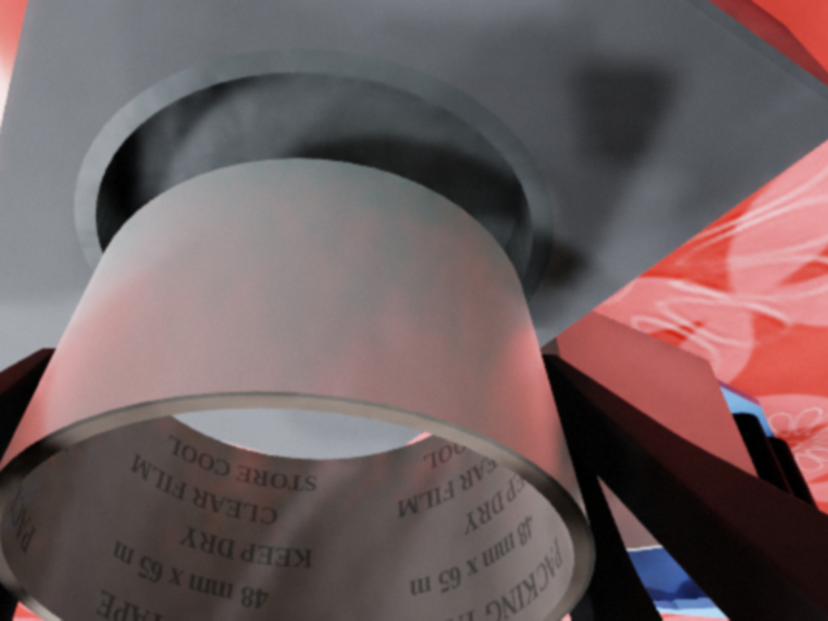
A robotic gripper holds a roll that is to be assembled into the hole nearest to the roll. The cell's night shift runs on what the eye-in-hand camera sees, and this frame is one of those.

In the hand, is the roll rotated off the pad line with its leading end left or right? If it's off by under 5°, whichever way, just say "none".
none
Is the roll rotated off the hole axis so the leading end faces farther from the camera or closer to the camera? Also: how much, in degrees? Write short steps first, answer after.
If it were straight, the roll would be seen about 55° from end-on
It's seen about 47° from end-on
Its tail end leans 55 - 47 = 8° closer to the camera, so its leading end points farther from the camera
Answer: Farther, 8°
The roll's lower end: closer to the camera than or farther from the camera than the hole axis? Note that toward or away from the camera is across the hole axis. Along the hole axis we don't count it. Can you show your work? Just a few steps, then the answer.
Leading end at (309, 343), hole at (314, 260)
Gap along the axis ≈ 15.8 mm
Pushed straight in, it lands at (314, 281)
Its miss has a component of 21.0 px farther from the camera
Scale that way ≈ 3.21 px/mm
Offset = 21.0 / 3.21 = 6.5 mm
Answer: Farther
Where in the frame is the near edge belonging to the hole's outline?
(329, 73)
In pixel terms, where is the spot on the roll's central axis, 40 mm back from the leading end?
(292, 546)
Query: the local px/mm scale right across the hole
4.9
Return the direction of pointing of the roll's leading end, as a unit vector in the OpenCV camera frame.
[0.02, -0.62, 0.78]
